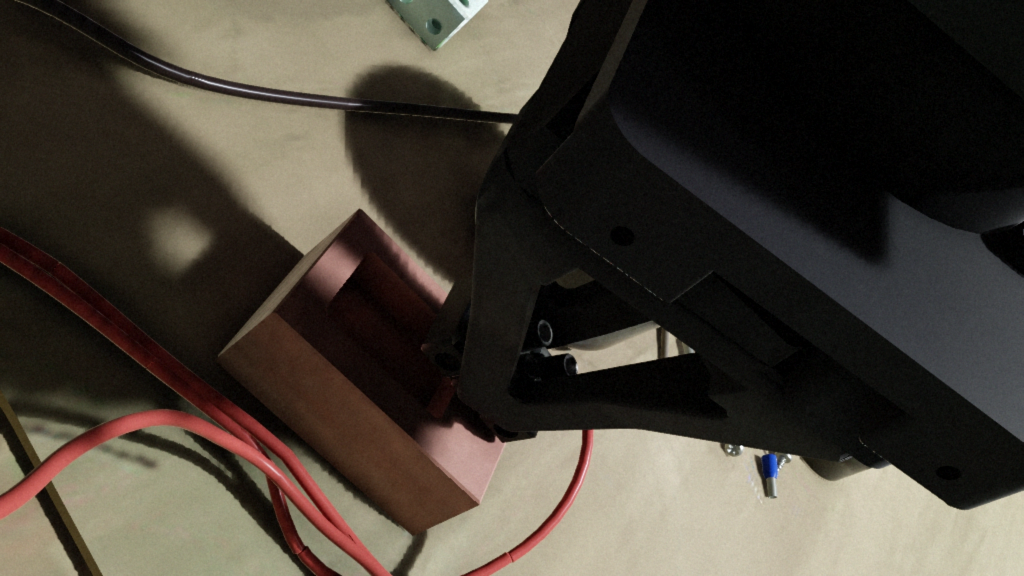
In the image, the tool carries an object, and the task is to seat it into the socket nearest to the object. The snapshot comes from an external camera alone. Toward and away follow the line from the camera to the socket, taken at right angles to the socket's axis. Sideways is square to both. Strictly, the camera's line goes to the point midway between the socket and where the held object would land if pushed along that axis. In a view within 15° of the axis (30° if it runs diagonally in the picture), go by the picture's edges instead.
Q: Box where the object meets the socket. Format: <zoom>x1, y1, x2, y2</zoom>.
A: <zoom>220, 186, 610, 576</zoom>
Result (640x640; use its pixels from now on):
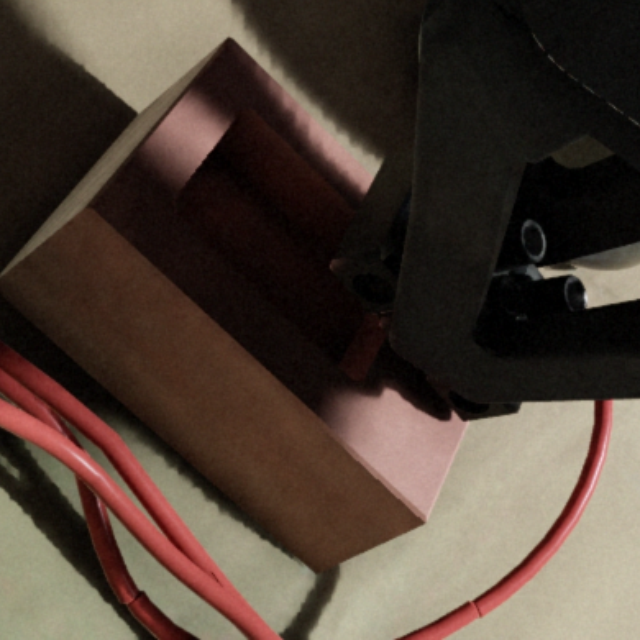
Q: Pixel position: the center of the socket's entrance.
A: [302, 241]
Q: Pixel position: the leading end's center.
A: [421, 290]
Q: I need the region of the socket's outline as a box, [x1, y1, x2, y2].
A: [167, 103, 419, 386]
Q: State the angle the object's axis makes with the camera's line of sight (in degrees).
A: 51 deg
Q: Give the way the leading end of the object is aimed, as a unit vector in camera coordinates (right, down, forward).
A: [-0.79, 0.22, 0.58]
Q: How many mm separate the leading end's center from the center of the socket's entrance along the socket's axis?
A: 5.8 mm
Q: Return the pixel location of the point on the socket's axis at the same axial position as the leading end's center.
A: [329, 223]
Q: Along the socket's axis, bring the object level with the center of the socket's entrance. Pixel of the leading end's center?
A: [393, 307]
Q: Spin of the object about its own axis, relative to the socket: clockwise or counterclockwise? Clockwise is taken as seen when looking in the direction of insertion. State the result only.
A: Counterclockwise
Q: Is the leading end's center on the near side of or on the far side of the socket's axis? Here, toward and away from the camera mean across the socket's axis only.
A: Far side
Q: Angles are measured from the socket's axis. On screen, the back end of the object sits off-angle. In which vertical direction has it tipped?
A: Down
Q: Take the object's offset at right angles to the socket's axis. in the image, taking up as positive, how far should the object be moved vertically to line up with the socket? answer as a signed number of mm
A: +13.8 mm
